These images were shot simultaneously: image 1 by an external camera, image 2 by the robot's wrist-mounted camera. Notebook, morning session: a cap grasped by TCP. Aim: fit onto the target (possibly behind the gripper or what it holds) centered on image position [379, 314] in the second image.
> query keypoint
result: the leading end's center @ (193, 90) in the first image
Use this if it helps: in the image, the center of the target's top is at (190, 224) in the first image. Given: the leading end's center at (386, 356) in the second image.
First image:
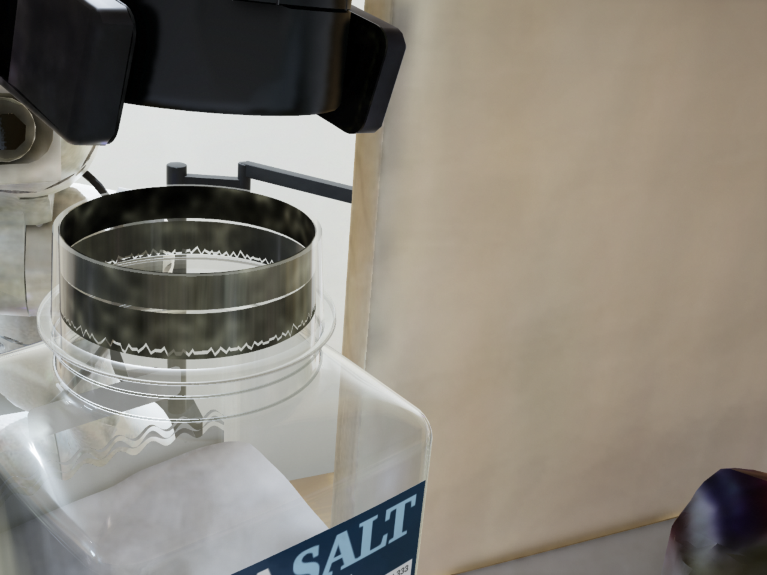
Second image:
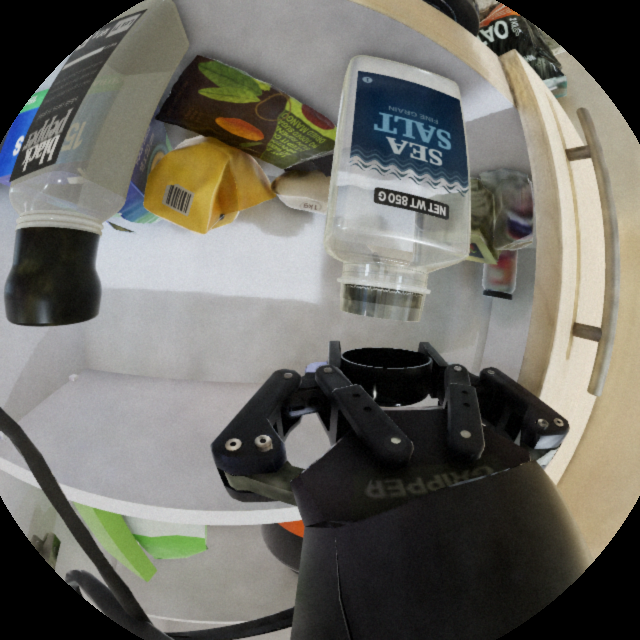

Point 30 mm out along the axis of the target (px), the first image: (190, 60)
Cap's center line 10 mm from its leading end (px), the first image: (196, 34)
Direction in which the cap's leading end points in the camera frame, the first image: [-0.12, 0.95, 0.30]
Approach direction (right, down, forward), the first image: [-0.08, 0.91, 0.40]
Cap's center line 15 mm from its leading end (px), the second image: (384, 380)
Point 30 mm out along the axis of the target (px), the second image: (372, 363)
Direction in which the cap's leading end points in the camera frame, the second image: [0.02, -1.00, -0.08]
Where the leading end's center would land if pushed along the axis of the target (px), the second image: (392, 317)
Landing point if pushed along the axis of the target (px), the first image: (193, 207)
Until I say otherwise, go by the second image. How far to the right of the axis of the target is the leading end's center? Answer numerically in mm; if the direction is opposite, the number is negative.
7.5
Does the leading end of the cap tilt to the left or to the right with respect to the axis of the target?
Left
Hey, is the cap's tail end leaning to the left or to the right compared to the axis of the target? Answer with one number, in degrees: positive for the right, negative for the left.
6
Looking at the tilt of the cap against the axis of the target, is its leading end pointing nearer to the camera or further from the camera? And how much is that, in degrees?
1 degree further
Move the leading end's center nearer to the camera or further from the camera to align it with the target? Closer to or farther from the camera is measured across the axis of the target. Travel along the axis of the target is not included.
Further
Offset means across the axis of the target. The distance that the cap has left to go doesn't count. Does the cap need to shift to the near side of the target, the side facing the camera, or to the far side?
far
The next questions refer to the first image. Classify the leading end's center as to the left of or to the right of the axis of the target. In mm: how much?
0.5 mm right
